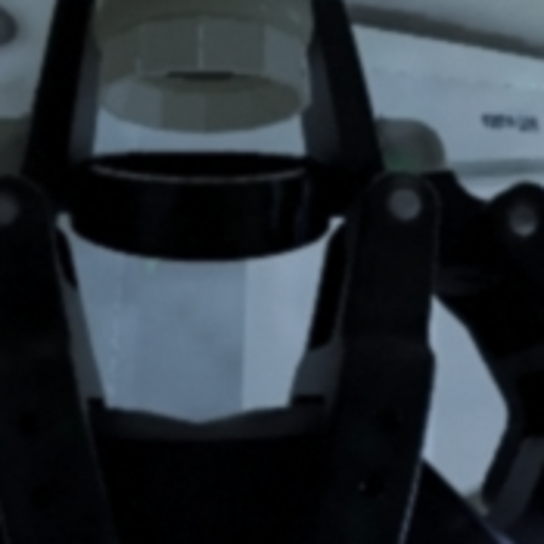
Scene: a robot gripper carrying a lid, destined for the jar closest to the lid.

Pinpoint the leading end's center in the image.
[201, 162]
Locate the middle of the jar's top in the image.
[203, 106]
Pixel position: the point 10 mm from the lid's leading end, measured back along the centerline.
[200, 217]
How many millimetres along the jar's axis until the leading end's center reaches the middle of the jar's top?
10.7 mm
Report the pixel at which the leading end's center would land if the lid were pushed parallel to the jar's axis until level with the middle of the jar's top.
[202, 105]
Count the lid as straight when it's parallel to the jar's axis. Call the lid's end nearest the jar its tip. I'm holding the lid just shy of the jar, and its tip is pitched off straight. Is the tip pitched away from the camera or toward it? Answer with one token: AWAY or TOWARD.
TOWARD
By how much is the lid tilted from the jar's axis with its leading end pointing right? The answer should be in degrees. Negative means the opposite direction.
0
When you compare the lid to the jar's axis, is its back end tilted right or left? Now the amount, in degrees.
0°
